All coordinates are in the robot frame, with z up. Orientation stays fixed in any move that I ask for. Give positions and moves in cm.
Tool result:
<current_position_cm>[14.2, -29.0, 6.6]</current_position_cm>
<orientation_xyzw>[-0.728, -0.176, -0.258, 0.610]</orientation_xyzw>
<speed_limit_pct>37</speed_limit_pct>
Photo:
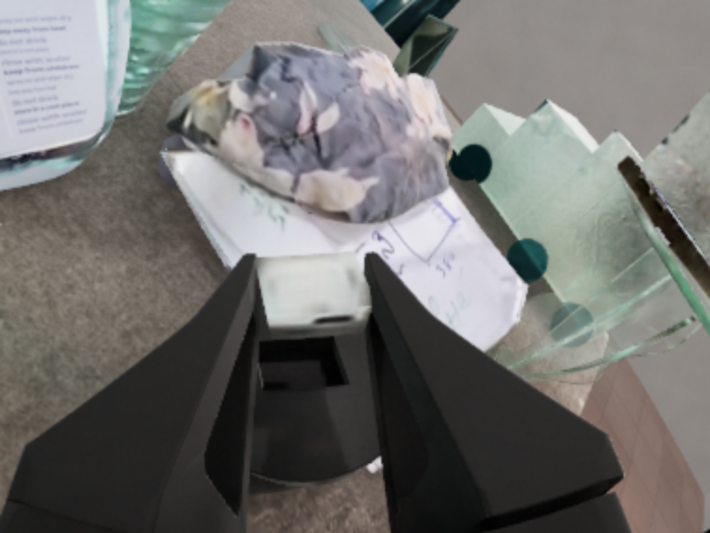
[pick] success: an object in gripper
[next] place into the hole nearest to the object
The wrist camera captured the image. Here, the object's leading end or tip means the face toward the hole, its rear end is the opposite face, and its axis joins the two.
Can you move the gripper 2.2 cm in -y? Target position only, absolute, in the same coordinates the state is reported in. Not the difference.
[14.2, -31.2, 6.6]
